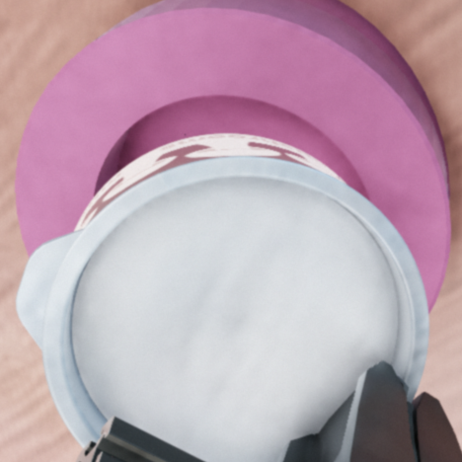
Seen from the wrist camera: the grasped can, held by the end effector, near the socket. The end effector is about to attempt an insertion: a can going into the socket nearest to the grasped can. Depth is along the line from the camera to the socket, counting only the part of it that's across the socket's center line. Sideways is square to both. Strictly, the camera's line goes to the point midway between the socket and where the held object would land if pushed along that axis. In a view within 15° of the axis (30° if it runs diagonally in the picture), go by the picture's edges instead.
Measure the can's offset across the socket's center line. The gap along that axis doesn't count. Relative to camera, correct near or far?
Far

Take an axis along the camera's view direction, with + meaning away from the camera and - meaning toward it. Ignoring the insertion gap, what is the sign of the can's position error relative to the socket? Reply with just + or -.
-

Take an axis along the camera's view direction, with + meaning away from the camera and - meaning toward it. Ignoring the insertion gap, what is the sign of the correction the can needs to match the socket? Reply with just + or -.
+

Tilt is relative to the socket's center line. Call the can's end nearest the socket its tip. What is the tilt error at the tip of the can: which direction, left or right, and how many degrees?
Left, 9°

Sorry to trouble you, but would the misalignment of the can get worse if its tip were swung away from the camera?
Yes

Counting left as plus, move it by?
4.1 mm

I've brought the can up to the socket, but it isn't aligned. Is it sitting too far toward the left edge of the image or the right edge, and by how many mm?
The right edge, 4.1 mm
